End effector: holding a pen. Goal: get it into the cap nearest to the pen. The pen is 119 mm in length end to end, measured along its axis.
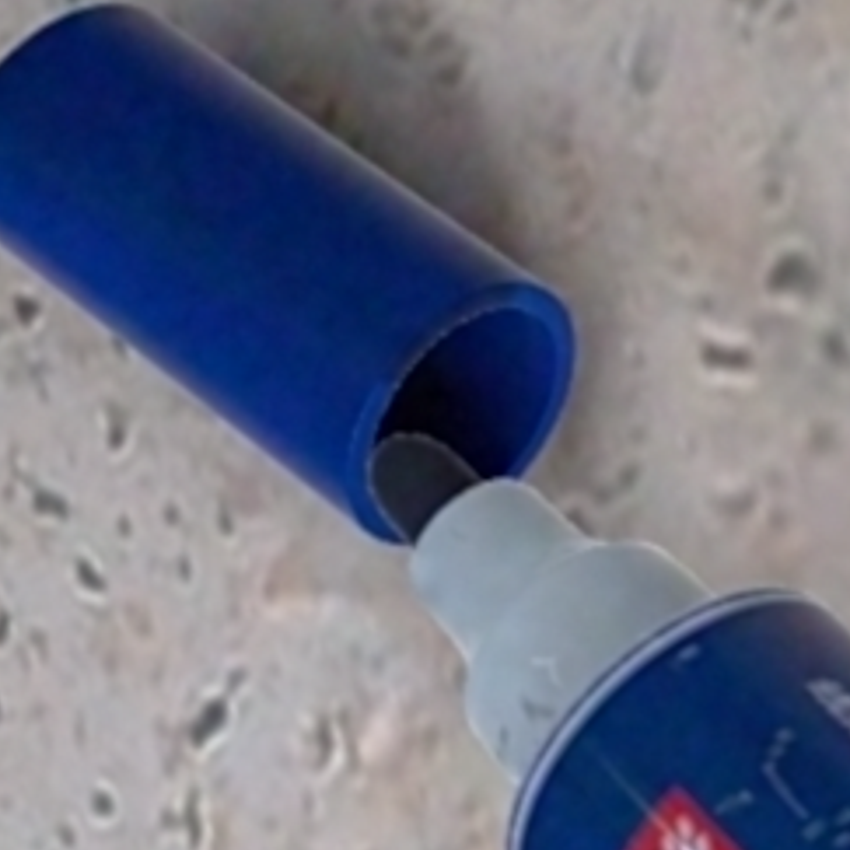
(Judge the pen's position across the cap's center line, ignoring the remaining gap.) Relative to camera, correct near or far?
Far
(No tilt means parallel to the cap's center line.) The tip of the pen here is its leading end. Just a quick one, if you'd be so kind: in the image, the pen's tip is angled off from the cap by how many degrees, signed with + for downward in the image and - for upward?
-7°
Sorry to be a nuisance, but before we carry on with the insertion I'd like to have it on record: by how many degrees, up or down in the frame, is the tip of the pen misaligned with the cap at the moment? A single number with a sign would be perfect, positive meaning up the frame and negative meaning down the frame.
+7°
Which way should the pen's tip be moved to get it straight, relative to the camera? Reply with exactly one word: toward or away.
toward
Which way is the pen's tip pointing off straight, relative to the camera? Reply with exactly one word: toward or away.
away
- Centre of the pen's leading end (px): x=384, y=449
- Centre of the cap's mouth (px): x=466, y=417
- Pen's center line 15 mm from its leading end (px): x=564, y=636
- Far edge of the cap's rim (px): x=520, y=459
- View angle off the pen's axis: 51°
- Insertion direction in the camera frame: [-0.73, -0.53, 0.43]
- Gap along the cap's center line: 4 mm
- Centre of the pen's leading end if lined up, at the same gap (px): x=517, y=455
